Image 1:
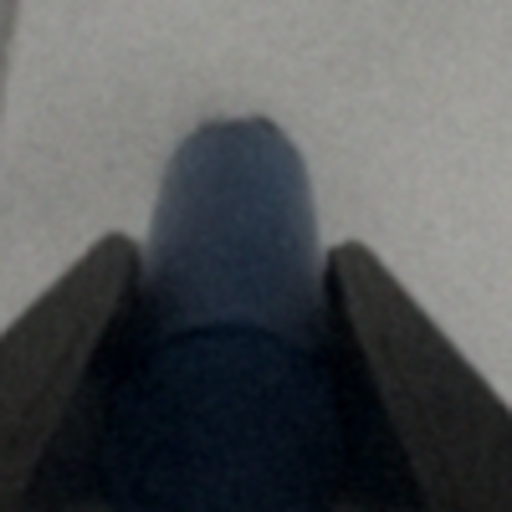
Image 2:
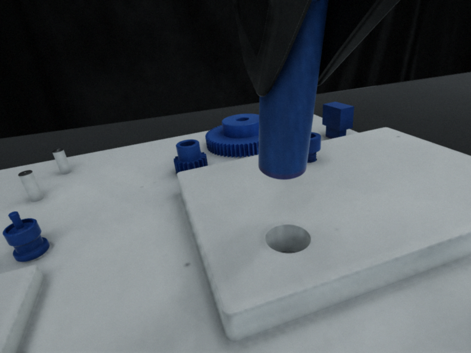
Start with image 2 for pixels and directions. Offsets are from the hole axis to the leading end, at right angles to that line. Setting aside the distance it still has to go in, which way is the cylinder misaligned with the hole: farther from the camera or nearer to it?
Farther
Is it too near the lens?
No
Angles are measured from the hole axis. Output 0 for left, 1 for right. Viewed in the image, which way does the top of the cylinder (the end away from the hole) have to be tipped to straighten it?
0
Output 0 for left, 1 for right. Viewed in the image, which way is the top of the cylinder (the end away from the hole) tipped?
1
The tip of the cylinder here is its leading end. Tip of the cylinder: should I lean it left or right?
Right.
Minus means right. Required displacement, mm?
-1.3 mm
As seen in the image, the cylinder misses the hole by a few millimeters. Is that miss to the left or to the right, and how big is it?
To the left, 1.3 mm
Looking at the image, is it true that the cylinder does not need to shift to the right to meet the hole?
No
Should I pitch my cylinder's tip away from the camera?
No.
